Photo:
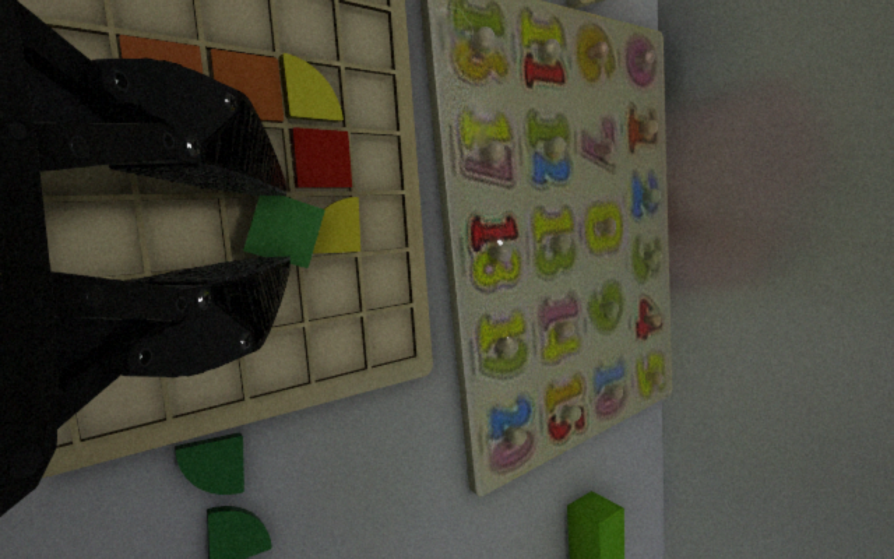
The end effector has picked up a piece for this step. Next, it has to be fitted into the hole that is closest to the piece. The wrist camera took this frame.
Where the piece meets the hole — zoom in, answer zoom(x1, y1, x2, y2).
zoom(200, 170, 360, 330)
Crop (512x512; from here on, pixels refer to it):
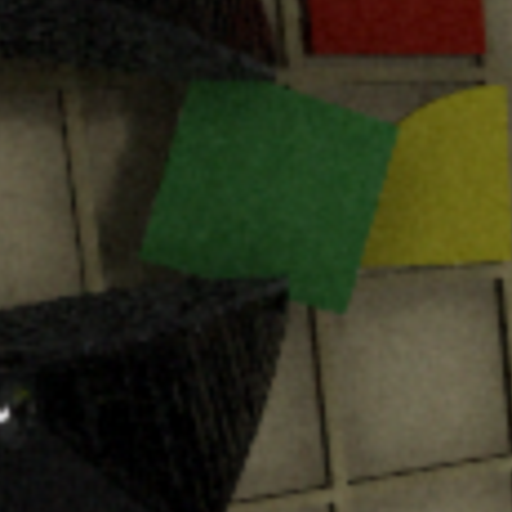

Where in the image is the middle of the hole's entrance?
(200, 190)

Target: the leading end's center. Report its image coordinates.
(269, 190)

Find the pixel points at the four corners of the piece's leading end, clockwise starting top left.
(194, 61), (393, 127), (339, 313), (136, 257)

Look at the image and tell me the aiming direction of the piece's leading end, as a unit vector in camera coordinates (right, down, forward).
[-0.44, -0.09, 0.89]

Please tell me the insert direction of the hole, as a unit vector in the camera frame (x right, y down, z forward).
[-0.57, -0.07, 0.82]

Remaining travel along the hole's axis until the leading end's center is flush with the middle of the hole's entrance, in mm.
Unclear when looking along the axis: about 2 to 25 mm. A side view would help.

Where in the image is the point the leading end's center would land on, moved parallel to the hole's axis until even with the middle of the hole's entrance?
(242, 192)

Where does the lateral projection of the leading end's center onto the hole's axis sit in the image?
(224, 188)

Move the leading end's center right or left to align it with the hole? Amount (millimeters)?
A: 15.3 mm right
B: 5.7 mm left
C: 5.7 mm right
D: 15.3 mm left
B

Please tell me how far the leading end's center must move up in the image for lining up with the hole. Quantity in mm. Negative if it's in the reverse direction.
0.2

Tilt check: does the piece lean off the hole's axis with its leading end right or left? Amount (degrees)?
Right, 9 degrees

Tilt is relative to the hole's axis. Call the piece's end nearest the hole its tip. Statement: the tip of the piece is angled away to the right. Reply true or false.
true

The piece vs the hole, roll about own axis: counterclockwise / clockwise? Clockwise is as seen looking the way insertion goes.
Clockwise

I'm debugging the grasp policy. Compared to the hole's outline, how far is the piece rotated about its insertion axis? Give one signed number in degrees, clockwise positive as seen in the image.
21°

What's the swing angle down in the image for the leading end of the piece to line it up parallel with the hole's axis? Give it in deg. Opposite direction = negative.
1

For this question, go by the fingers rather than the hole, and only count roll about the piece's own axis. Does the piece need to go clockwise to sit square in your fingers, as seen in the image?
No

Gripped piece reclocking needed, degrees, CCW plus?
+18°
